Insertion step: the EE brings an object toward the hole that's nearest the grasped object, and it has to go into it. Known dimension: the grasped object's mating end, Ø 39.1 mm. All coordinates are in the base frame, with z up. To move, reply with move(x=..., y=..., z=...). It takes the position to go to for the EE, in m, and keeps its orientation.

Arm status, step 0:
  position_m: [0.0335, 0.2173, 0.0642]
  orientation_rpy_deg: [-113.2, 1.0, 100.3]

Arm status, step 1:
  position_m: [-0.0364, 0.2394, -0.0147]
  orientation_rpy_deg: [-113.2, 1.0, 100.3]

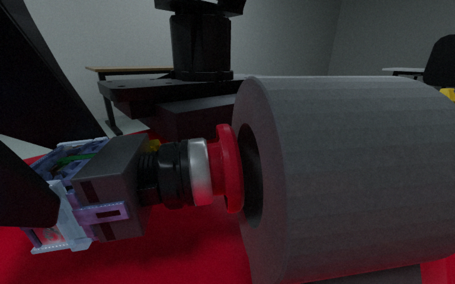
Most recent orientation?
[-113.2, 1.0, 100.3]
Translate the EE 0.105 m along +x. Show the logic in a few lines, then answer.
Now at [-0.0364, 0.2394, -0.0147]
Move by [0.1050, 0.0000, 0.0000]
x: -0.0364 + 0.1050 = 0.0686
y: 0.2394 + 0.0000 = 0.2394
z: -0.0147 + 0.0000 = -0.0147
Answer: move(x=0.0686, y=0.2394, z=-0.0147)
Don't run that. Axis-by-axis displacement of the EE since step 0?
[-0.0699, 0.0221, -0.0789]
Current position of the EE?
[-0.0364, 0.2394, -0.0147]
